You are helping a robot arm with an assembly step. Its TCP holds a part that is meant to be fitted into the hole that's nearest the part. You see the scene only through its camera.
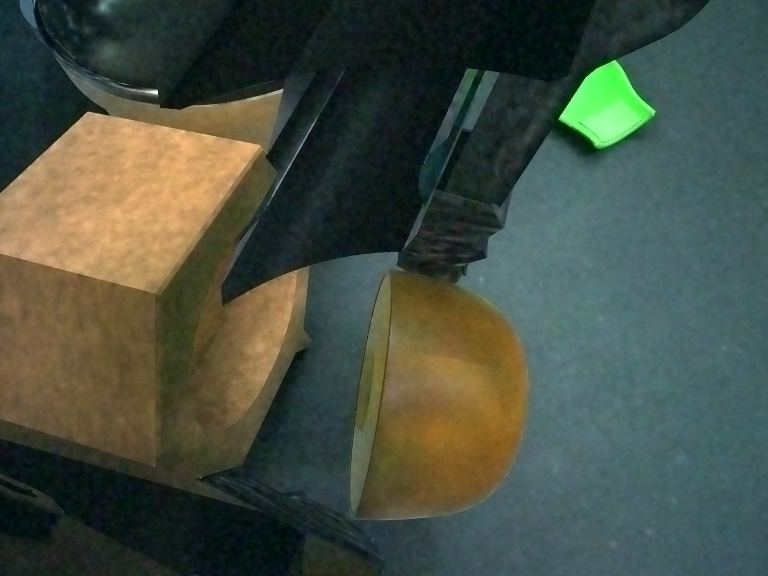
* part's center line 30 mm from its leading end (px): [516, 410]
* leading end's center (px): [362, 387]

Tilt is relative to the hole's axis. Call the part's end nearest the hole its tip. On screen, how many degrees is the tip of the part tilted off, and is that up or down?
6°, down

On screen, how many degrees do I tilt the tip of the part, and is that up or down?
6°, up

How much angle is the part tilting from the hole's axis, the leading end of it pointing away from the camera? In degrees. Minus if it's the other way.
-16

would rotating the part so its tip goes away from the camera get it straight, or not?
yes
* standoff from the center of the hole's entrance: 3.2 cm
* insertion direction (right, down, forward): [-0.95, -0.23, 0.19]
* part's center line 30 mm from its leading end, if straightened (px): [523, 431]
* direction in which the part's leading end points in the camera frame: [-0.98, -0.16, -0.10]

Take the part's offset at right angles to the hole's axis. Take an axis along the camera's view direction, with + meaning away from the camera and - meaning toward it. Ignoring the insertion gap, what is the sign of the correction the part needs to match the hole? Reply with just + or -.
+

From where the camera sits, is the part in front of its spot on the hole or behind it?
in front
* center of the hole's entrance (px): [251, 323]
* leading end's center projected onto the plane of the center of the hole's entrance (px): [207, 345]
